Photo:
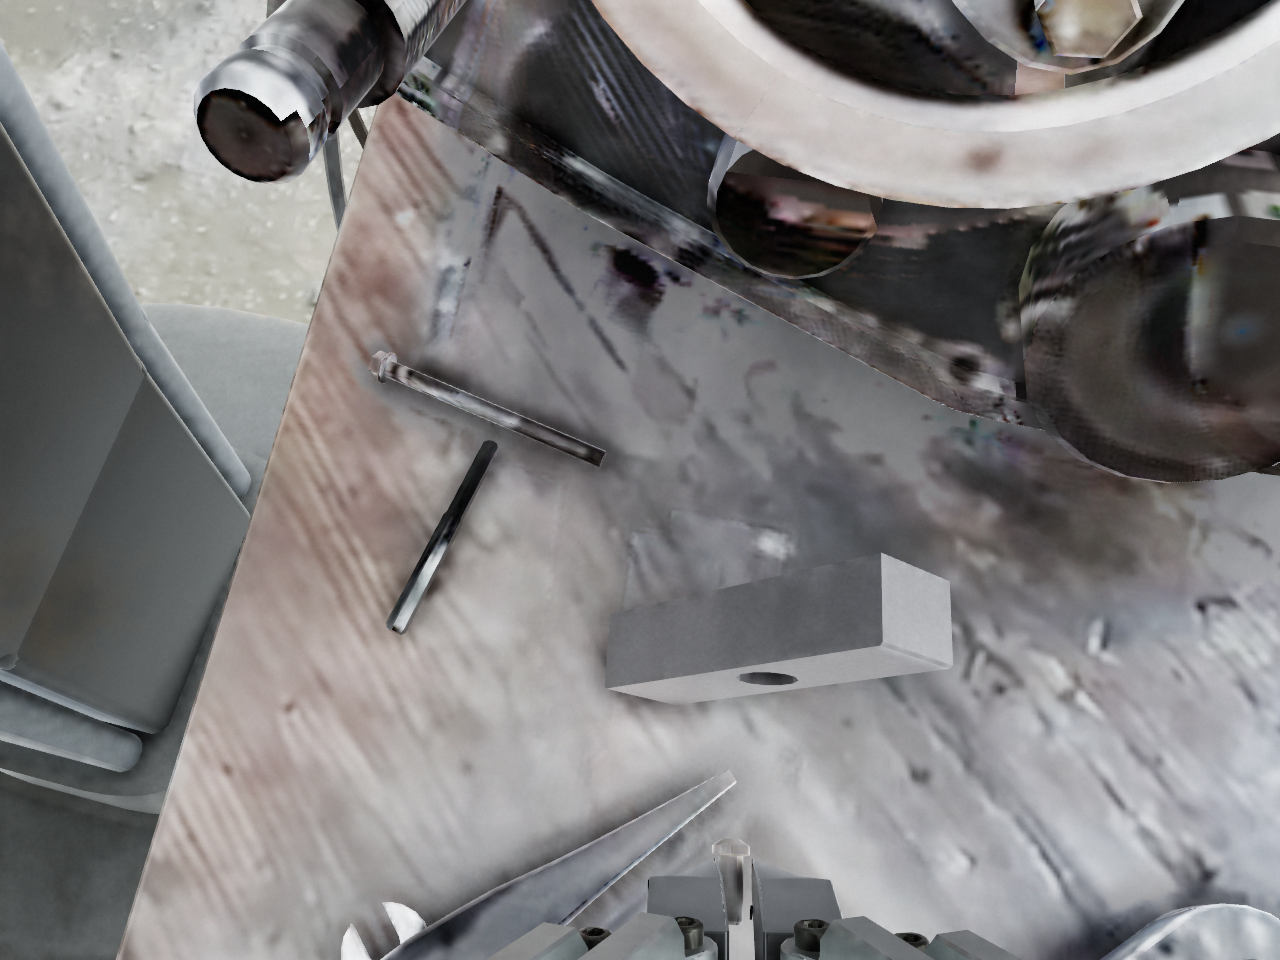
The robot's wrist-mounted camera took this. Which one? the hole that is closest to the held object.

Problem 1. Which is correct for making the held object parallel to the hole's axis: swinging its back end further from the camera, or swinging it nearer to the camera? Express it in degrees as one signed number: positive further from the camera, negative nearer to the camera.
-1.0
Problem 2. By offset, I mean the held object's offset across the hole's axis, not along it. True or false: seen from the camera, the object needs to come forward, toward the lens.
False
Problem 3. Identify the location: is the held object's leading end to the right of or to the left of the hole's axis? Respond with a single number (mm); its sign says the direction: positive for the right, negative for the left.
-7
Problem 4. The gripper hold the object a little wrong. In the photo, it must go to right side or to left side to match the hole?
Right side
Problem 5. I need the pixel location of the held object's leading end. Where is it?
(730,839)
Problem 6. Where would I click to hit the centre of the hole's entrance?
(767,678)
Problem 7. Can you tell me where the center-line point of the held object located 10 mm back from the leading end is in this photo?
(730,892)
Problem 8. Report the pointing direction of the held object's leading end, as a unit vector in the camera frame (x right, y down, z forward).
[0.04, -0.93, 0.36]
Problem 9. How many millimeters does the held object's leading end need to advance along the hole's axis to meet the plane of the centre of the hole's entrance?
33 mm
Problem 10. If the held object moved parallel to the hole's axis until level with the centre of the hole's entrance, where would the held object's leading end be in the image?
(735,674)
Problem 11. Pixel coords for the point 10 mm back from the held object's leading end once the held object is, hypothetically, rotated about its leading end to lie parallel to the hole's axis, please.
(729,892)
